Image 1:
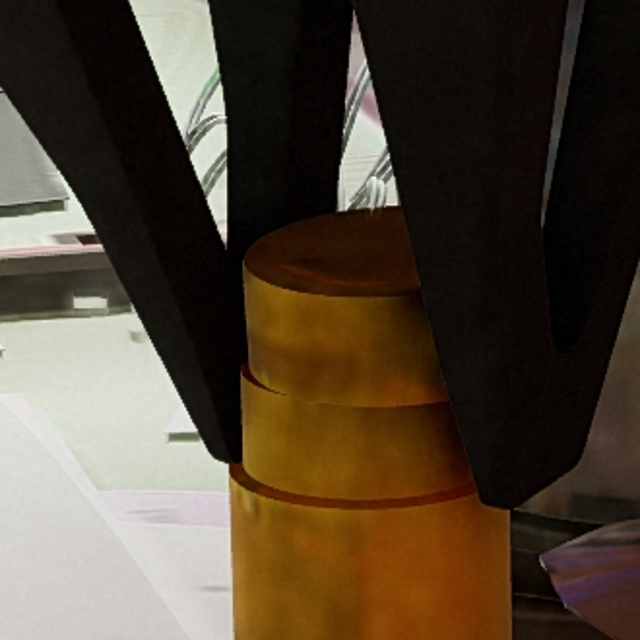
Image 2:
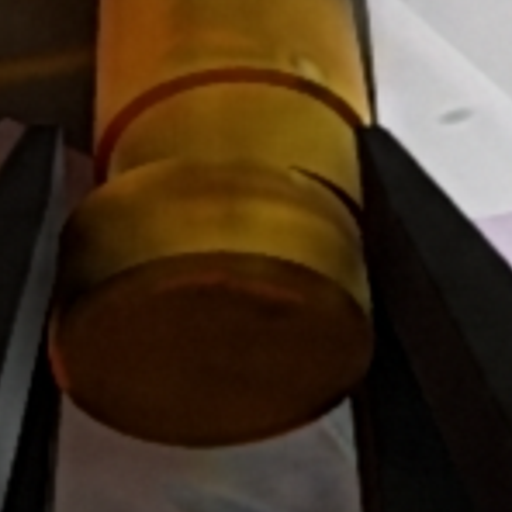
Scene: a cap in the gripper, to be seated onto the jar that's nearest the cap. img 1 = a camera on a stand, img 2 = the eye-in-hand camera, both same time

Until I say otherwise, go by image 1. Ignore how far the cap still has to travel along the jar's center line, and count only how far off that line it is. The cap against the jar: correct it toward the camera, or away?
away
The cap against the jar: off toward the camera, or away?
toward the camera
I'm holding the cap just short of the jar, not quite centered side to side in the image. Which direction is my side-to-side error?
Rightward.
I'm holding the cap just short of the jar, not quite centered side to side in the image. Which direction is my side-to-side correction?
Leftward.
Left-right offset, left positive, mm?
-3 mm
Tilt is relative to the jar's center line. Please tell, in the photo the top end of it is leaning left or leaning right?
left
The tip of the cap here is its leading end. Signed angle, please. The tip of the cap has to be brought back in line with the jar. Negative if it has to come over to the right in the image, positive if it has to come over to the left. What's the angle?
2.2°
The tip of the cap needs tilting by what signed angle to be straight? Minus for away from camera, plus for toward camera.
+3.1°
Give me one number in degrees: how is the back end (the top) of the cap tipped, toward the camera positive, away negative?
+3.1°
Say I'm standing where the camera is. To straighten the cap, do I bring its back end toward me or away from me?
Away
